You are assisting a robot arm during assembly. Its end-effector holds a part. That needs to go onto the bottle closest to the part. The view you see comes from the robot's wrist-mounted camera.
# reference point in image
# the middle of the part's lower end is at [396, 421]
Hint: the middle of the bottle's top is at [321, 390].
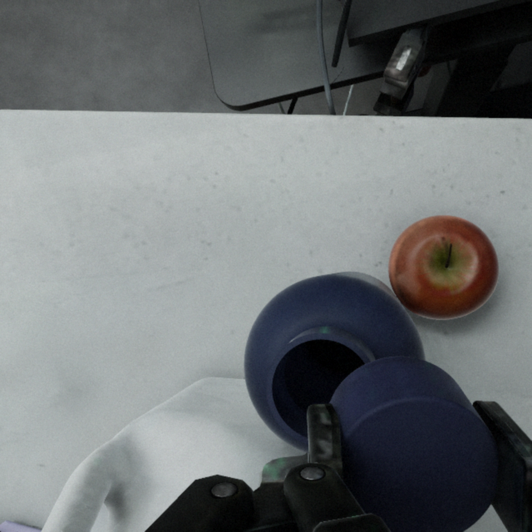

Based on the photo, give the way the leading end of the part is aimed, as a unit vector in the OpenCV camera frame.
[0.04, -0.22, 0.97]

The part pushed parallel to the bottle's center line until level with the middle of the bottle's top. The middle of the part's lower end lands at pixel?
[395, 415]

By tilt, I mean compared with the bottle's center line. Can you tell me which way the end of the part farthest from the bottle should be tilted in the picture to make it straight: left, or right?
Left

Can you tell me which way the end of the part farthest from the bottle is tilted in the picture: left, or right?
Right

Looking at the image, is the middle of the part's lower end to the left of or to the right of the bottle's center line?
Right

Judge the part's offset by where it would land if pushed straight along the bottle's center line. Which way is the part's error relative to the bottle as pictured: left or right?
Right

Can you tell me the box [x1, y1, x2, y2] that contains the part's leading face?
[325, 355, 468, 484]

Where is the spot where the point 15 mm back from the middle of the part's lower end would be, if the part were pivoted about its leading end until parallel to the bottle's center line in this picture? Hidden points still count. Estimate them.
[398, 436]

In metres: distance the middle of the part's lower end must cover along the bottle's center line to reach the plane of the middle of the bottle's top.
Hard to tell when looking along the axis: probably 0.0000 to 0.0190 m. A look from the side would settle it.

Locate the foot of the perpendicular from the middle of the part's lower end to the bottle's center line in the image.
[319, 395]

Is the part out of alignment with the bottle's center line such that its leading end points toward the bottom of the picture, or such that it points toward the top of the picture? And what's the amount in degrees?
13° up

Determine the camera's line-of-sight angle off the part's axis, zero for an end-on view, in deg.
30

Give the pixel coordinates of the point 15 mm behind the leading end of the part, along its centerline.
[406, 448]

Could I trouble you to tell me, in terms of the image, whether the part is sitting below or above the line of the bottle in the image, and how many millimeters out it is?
Below, 6.8 mm

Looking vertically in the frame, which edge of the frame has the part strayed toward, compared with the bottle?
The bottom edge

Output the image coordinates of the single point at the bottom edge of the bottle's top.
[321, 447]

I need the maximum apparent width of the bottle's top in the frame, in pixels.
116

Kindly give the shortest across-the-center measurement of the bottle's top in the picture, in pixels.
110

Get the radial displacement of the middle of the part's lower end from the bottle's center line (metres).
0.0240
